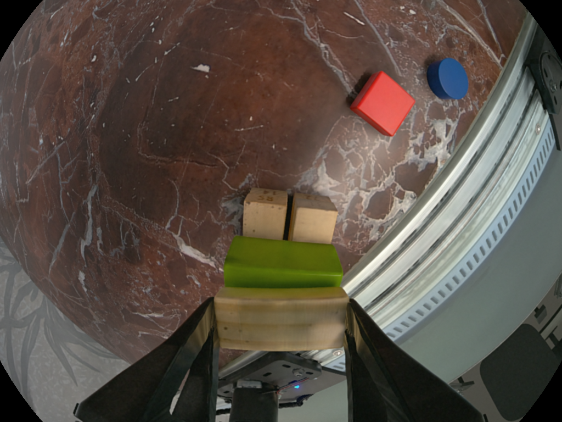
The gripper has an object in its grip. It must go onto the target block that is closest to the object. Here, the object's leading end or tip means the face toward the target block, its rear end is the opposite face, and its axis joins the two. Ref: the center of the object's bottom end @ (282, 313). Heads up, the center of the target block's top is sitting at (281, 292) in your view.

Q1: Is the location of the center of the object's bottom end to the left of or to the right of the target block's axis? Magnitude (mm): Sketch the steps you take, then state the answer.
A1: Leading end at (282, 313), target block at (281, 292)
Gap along the axis ≈ 9.0 mm
Pushed straight on, it lands at (282, 300)
Its miss has a component of 1.3 px to the right
Scale that way ≈ 1.91 px/mm
Offset = 1.3 / 1.91 = 0.7 mm
So: right, 0.7 mm
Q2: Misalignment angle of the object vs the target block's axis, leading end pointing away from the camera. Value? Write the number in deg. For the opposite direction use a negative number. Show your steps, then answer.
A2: Leading end at (282, 313)
10 mm back along its center line: (281, 323)
If it were straight, that would be at (281, 328)
The difference has a component of 4.5 px nearer to the camera
At about 1.23 px/mm, that's 4.5 / 1.23 = 3.7 mm
Its rear end leans asin(3.7 / 10) = 22° that way, so its leading end points further from the camera
So: 22
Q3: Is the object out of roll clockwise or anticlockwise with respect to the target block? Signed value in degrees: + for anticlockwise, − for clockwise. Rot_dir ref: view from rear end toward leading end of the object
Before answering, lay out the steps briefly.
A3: Across its leading end, its midline runs from (223, 311) to (340, 311)
Matched to the target block, that would run from (223, 305) to (339, 316)
So it's rolled about 7° anticlockwise
So: 7
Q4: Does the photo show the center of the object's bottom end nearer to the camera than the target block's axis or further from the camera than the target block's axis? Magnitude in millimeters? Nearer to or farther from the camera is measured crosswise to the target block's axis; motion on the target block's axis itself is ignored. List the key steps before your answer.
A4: Leading end at (282, 313), target block at (281, 292)
Gap along the axis ≈ 9.0 mm
Pushed straight on, it lands at (282, 300)
Its miss has a component of 8.6 px further from the camera
Scale that way ≈ 1.31 px/mm
Offset = 8.6 / 1.31 = 6.6 mm
So: further, 6.6 mm
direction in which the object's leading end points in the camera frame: [0.02, -0.03, 1.00]
